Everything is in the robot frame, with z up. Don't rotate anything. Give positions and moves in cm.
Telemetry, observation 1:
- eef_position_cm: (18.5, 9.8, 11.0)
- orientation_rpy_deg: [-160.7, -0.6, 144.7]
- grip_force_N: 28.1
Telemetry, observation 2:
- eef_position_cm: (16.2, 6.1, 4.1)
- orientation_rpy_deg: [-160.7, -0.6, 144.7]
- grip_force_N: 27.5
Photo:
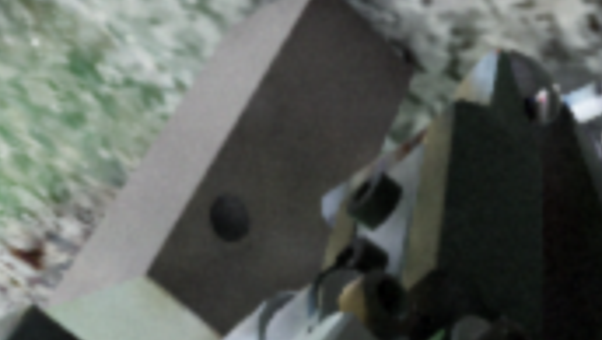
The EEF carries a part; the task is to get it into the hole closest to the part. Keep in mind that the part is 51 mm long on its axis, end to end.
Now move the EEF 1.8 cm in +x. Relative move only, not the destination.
(1.8, 0.0, 0.0)
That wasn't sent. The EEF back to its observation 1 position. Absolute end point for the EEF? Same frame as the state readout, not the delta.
(18.5, 9.8, 11.0)
